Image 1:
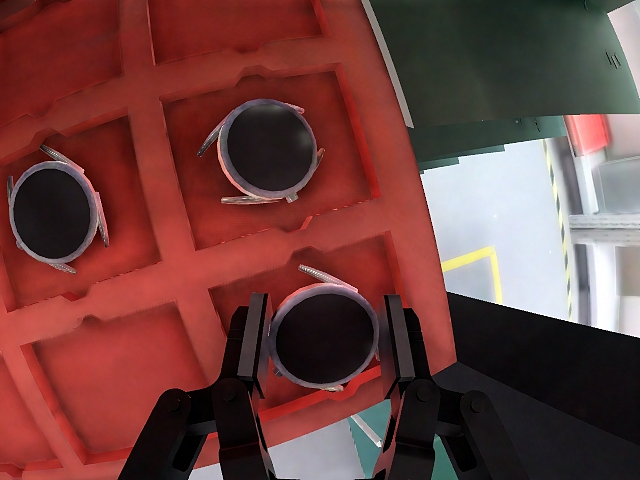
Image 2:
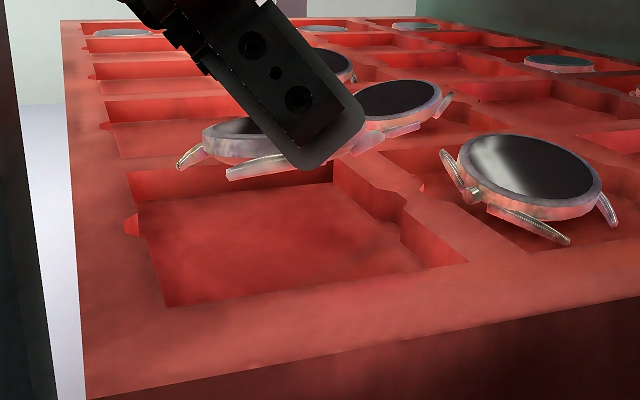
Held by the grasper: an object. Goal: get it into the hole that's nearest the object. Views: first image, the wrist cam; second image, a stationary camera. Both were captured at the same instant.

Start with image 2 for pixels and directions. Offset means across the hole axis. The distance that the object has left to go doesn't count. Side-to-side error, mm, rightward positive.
4 mm

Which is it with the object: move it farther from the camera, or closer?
Move it closer to the camera, 6 mm.

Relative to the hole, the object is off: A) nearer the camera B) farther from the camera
B

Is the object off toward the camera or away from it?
away

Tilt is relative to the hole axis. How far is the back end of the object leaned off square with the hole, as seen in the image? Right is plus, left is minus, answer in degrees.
-5°

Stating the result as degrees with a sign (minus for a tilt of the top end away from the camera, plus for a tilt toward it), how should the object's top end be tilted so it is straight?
+6°

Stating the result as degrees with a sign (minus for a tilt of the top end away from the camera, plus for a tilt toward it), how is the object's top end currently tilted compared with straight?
-6°
